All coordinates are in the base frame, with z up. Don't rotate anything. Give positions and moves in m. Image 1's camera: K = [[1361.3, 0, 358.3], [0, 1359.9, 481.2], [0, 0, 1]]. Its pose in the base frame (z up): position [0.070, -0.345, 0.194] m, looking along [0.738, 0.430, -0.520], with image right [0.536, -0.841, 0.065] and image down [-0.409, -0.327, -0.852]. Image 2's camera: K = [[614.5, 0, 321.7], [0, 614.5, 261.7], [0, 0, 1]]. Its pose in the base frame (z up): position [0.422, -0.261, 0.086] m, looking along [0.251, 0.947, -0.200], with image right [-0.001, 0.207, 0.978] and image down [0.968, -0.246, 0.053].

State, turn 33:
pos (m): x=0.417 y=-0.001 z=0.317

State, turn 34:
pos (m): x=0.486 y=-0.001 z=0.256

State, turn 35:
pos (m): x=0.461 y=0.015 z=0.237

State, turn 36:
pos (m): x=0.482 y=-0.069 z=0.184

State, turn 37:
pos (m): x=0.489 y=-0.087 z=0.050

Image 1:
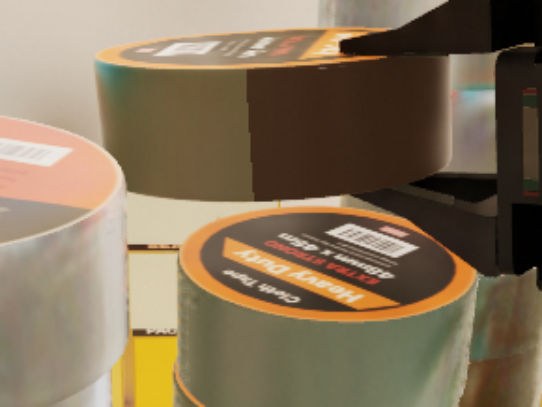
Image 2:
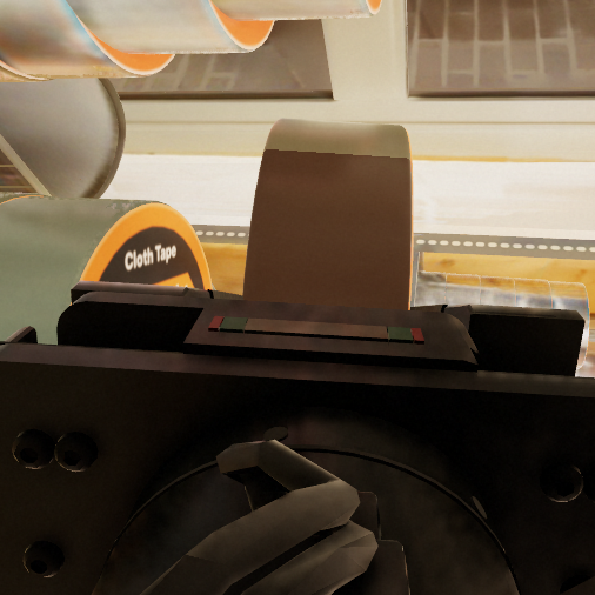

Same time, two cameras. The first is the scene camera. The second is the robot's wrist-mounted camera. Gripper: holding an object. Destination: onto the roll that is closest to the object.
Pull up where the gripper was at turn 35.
x=0.461 y=0.015 z=0.237
